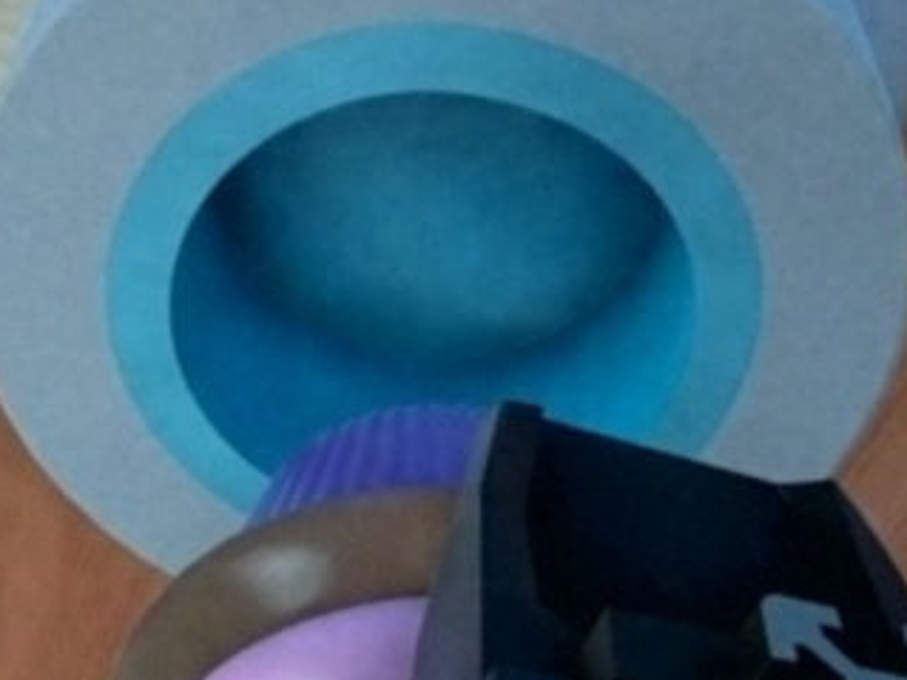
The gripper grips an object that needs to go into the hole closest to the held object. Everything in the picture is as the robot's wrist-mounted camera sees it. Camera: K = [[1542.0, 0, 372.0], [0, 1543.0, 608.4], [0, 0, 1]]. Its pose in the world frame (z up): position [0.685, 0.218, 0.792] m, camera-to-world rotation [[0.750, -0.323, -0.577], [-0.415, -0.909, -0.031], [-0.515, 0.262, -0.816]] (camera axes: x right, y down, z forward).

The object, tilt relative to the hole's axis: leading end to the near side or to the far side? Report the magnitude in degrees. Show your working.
If it were straight, the object would be seen about 44° from end-on
It's seen about 44° from end-on
Its back end leans 44 - 44 = 0°
Answer: 0°
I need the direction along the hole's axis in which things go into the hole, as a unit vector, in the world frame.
[-0.13, 0.62, -0.77]
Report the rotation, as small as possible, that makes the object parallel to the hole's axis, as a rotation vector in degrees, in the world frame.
[-2, -2, -1]
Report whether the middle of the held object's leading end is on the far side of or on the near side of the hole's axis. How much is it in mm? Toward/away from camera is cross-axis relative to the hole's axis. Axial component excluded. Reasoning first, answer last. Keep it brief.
Leading end at (428, 529), hole at (432, 335)
Gap along the axis ≈ 27.1 mm
Pushed straight in, it lands at (433, 344)
Its miss has a component of 8.7 px to the far side
Scale that way ≈ 8.05 px/mm
Offset = 8.7 / 8.05 = 1.1 mm
Answer: 1.1 mm to the far side
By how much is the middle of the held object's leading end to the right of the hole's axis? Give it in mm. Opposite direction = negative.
0.1
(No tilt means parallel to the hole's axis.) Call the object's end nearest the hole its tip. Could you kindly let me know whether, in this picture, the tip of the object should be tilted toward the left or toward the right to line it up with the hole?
The tip should be tilted toward the right.
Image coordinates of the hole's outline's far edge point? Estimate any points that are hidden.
(427, 526)
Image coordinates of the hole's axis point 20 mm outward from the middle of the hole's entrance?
(428, 467)
